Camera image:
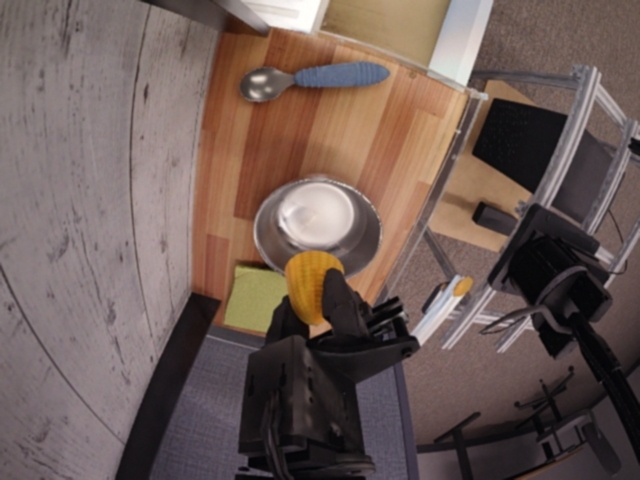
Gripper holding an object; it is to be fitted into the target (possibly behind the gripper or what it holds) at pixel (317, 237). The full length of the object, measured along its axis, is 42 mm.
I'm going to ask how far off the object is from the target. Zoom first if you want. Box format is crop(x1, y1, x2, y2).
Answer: crop(160, 60, 470, 370)
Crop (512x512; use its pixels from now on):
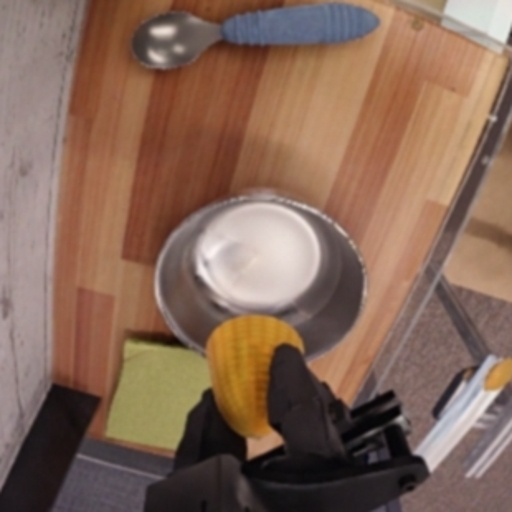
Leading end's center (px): (254, 354)
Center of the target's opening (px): (260, 293)
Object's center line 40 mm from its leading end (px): (254, 429)
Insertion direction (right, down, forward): [0.01, -0.52, 0.85]
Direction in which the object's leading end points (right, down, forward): [-0.02, -0.57, 0.82]
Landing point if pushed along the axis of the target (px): (257, 274)
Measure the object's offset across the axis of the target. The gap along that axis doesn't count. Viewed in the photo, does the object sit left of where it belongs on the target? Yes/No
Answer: Yes
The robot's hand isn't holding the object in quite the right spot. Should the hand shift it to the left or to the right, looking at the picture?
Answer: It should shift it to the right.
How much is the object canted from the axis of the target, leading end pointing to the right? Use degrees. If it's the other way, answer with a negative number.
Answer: -1
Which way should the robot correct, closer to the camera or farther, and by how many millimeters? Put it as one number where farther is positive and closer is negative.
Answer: +12 mm
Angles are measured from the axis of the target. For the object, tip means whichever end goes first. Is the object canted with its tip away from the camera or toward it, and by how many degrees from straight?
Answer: Tip toward the camera, 3°
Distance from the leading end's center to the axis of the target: 1.3 cm
